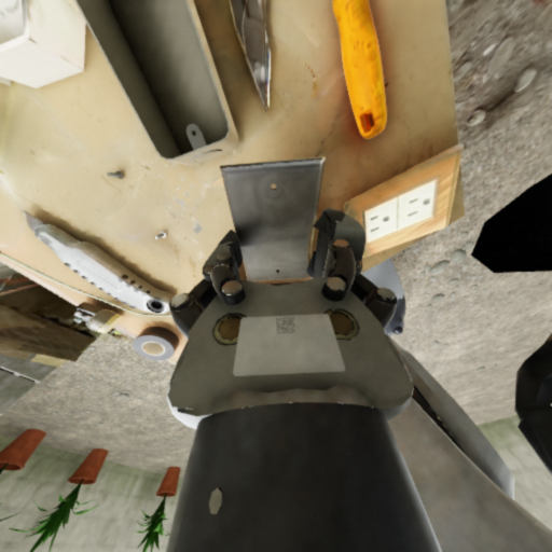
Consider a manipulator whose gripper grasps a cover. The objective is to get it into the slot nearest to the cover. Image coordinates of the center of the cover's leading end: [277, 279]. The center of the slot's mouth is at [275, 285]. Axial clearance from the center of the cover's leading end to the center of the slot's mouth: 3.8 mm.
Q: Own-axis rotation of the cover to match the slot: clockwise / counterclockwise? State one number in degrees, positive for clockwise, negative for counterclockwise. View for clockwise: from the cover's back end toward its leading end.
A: -1
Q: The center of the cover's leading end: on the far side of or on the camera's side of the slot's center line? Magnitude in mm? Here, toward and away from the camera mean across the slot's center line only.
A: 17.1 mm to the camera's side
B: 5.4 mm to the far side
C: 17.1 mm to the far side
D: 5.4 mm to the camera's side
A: B
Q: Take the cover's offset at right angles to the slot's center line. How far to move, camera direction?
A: 5.4 mm toward the camera.
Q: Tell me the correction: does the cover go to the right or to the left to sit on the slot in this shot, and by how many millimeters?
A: To the left, 2.8 millimeters
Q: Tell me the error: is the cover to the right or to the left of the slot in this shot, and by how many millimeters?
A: To the right, 2.8 millimeters
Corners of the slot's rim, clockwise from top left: [244, 286], [306, 281], [307, 285], [243, 290]
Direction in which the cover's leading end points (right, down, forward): [0.03, 0.69, 0.72]
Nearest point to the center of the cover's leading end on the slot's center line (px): [275, 283]
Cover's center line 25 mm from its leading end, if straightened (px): [277, 262]
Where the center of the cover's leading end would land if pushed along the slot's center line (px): [278, 282]
